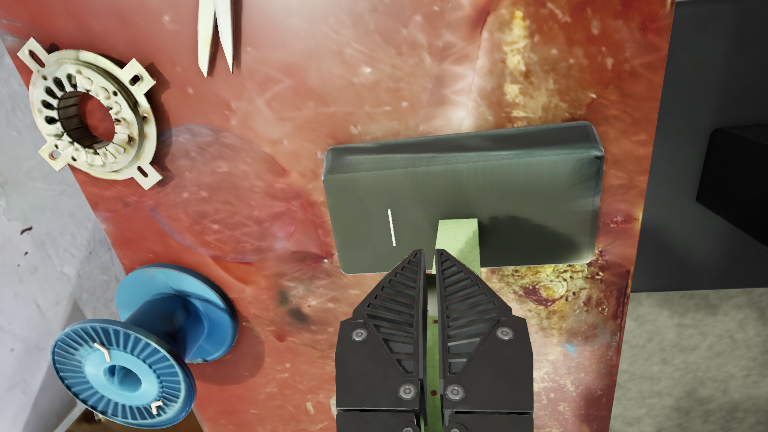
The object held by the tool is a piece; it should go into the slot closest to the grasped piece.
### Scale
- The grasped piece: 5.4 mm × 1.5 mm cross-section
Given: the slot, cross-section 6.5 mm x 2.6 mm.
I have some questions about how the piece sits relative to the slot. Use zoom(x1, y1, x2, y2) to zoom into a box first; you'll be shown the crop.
zoom(380, 240, 480, 340)
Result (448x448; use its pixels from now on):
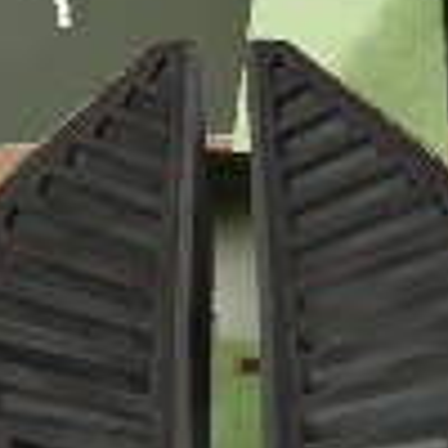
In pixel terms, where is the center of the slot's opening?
(269, 366)
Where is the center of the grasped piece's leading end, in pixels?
(243, 333)
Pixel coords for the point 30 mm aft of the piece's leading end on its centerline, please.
(230, 186)
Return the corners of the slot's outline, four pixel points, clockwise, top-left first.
(241, 358), (298, 358), (297, 374), (239, 373)
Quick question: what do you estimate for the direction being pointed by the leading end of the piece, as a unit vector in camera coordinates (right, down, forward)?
[0.13, 0.68, 0.73]
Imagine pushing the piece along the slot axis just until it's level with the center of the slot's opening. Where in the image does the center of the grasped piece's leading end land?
(246, 362)
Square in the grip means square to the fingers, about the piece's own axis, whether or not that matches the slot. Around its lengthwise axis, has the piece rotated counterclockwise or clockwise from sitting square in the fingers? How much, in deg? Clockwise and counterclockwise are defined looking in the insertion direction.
Can't tell exactly from this view: probably between 12° clockwise and 21° counterclockwise. A closer look or another angle would help.
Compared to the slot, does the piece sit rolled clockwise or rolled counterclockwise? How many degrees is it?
Hard to tell from this view: somewhere between 22° clockwise and 11° counterclockwise. A closer look or another angle would help.
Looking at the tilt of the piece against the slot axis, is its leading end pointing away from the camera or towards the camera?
Away
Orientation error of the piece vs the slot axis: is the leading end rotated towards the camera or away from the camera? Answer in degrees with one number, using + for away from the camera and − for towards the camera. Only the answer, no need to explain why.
+22
